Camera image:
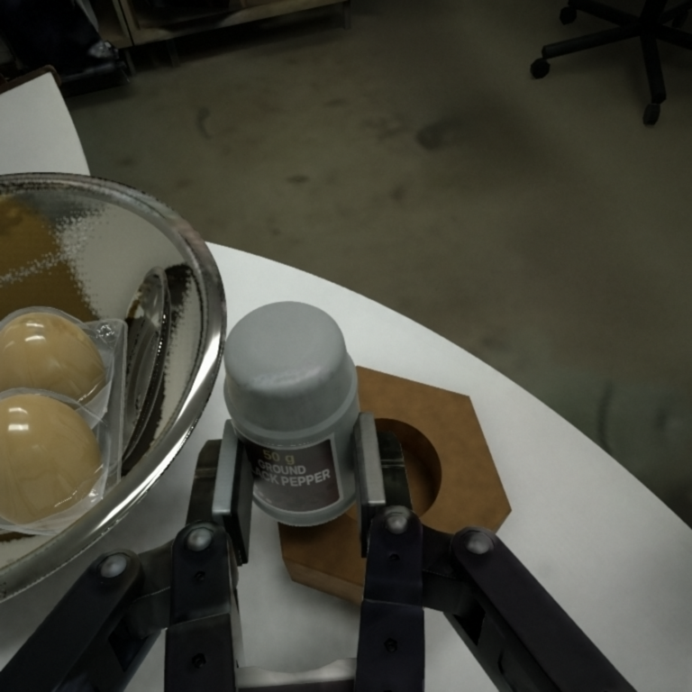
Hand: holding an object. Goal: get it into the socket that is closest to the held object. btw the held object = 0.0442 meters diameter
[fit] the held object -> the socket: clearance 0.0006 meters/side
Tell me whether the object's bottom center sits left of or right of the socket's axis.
left
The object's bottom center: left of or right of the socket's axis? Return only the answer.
left
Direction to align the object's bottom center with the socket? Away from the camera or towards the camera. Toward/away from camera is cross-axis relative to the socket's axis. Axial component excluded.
away
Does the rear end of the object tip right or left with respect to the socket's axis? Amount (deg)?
1 degree left
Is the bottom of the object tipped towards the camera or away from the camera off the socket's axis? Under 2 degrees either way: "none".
towards
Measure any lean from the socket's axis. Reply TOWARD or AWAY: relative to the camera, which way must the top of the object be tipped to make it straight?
TOWARD
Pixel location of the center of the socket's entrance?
(383, 469)
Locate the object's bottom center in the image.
(306, 465)
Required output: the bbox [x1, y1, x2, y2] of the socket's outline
[325, 418, 441, 528]
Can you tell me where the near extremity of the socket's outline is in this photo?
(388, 528)
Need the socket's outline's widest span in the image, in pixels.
116
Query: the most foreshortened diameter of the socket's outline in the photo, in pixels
109
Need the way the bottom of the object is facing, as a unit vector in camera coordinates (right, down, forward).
[0.03, 0.63, 0.78]
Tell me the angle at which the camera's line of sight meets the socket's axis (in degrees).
22
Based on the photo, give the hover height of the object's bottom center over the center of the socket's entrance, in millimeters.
23.6
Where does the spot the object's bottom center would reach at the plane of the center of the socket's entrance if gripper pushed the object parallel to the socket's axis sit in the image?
(311, 489)
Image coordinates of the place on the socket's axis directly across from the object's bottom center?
(386, 444)
